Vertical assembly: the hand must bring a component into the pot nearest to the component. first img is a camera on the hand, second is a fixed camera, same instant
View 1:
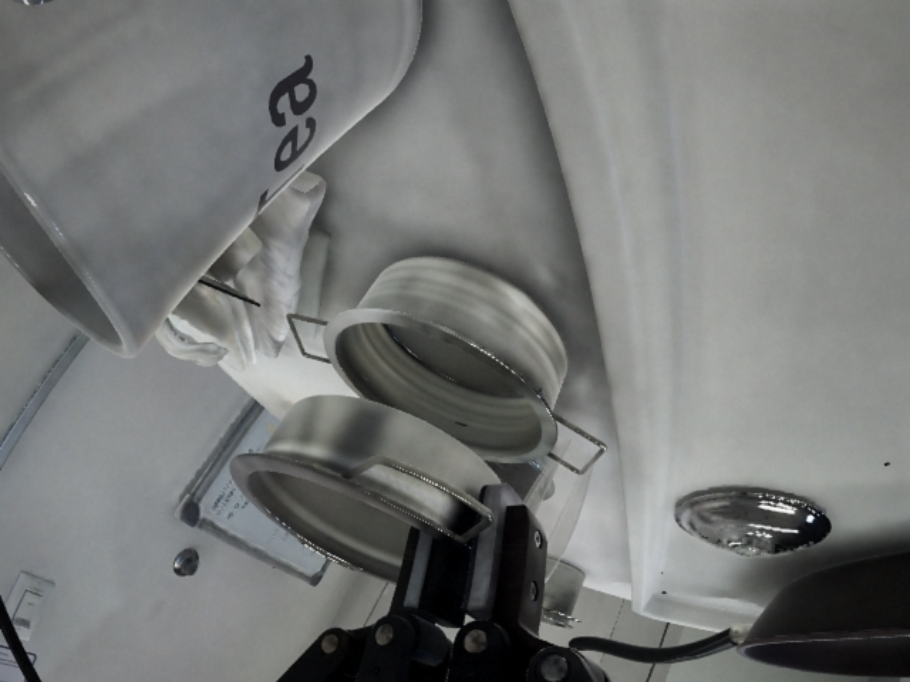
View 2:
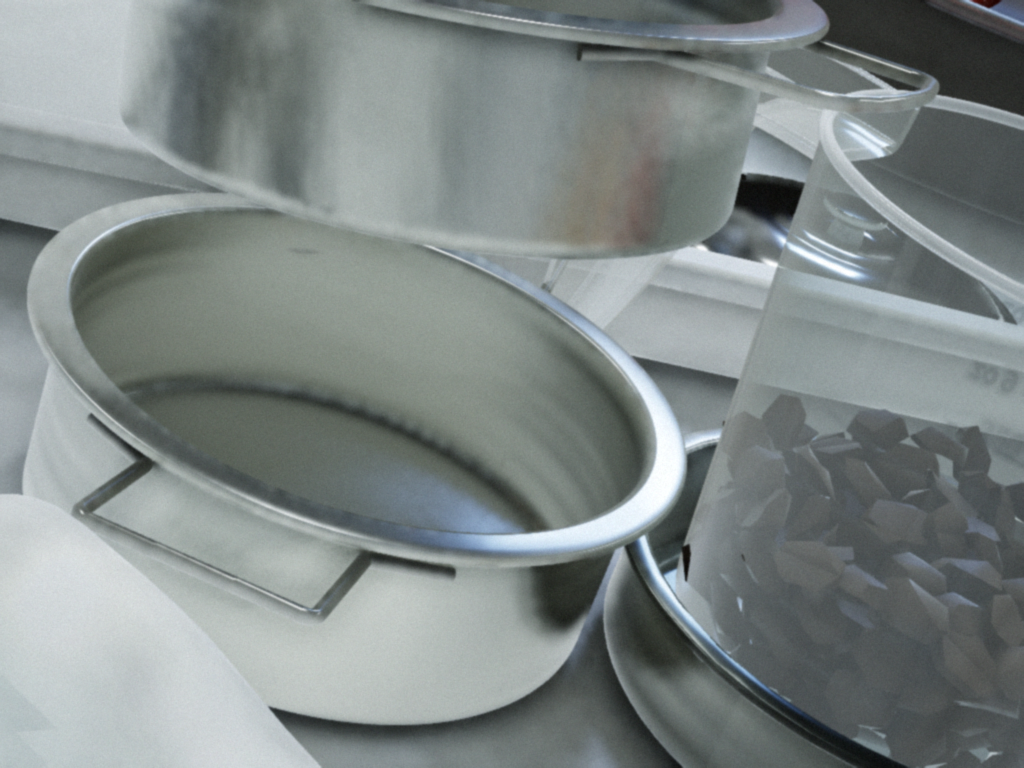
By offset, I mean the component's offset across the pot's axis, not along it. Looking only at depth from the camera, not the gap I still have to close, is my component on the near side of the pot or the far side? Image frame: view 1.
It's on the near side.
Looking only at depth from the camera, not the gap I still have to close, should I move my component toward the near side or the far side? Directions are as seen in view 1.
Toward the far side.
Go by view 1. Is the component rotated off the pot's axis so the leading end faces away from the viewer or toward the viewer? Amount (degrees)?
10° away
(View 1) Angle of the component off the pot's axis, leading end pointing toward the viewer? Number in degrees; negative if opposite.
-10
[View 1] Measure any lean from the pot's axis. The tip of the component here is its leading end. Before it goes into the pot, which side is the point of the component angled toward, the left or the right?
It's angled toward the left.
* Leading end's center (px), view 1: (393, 469)
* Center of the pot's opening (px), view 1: (432, 400)
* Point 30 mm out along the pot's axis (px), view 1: (397, 467)
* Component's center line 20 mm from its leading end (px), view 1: (371, 517)
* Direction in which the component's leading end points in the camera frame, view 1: [0.32, -0.69, 0.65]
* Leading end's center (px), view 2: (427, 159)
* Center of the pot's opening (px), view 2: (370, 352)
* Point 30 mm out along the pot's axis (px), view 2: (432, 169)
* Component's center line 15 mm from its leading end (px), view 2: (445, 53)
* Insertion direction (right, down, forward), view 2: [-0.31, 0.84, 0.44]
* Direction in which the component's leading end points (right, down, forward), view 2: [-0.18, 0.92, 0.35]
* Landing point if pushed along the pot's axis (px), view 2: (363, 351)
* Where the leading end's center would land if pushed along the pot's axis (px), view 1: (431, 398)
